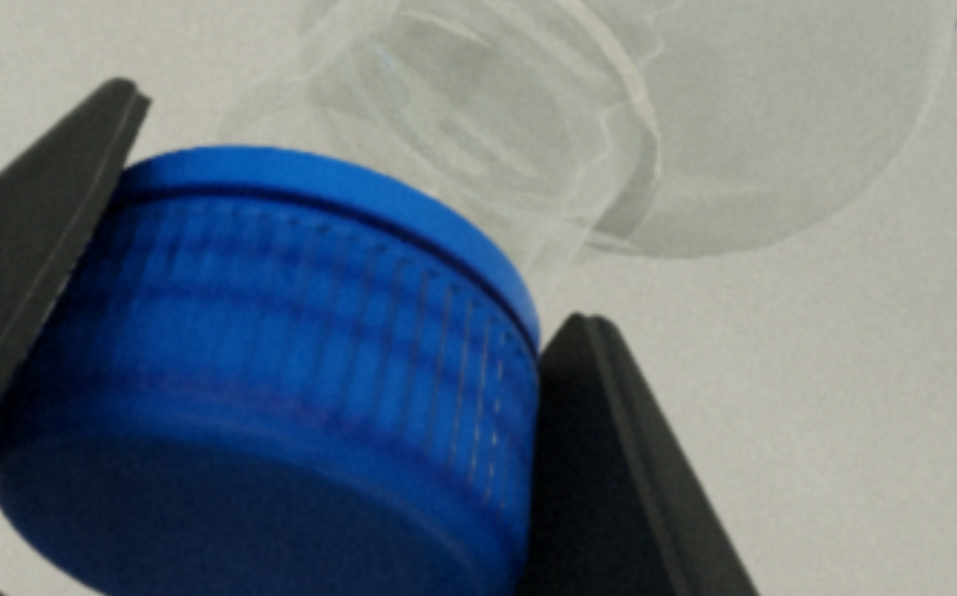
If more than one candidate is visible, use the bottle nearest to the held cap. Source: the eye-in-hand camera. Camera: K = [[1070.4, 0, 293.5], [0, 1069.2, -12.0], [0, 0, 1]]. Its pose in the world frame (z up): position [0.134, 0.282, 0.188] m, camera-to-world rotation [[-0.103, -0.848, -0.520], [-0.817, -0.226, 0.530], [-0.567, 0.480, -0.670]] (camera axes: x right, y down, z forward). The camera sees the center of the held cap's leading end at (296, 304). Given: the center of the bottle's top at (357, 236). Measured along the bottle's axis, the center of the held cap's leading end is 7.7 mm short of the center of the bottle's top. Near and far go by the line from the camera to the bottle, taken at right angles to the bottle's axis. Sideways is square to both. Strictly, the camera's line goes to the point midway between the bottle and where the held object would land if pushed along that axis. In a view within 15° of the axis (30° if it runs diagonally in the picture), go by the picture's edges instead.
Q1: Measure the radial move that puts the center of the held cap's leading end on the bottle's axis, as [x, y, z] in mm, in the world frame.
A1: [-0.4, 0.0, 0.0]
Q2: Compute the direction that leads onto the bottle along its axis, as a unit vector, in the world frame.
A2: [0.00, 0.00, -1.00]
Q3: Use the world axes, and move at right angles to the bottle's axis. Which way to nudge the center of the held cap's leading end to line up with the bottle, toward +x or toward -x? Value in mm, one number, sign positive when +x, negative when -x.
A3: -0.4
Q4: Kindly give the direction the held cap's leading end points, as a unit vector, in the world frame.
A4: [0.14, 0.37, -0.92]
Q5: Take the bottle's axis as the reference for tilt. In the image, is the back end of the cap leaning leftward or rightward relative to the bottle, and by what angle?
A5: Rightward, 23°
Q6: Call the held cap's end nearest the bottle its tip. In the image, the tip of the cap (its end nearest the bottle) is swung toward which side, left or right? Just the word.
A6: left
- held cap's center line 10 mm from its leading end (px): (262, 446)
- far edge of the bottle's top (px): (295, 309)
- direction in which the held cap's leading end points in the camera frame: [0.21, -0.64, 0.74]
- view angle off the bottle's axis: 55°
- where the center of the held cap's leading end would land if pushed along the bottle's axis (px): (357, 231)
